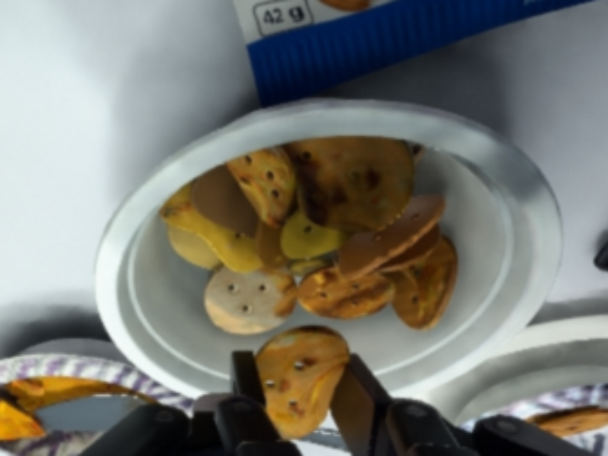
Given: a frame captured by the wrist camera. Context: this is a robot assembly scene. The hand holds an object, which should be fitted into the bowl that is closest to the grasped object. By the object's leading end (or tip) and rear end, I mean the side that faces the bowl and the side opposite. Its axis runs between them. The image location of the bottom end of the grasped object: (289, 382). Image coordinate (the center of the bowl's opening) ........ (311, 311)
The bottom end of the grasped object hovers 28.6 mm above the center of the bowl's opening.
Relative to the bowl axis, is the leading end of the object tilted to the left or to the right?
right

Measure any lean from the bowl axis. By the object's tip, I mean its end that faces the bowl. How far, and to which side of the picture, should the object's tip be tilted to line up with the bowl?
3° to the left

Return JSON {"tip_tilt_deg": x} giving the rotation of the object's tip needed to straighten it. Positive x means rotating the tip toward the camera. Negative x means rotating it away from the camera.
{"tip_tilt_deg": 8}

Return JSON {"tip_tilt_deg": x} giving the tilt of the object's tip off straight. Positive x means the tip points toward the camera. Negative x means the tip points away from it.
{"tip_tilt_deg": -8}
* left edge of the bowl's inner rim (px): (125, 332)
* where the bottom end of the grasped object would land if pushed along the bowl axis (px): (283, 314)
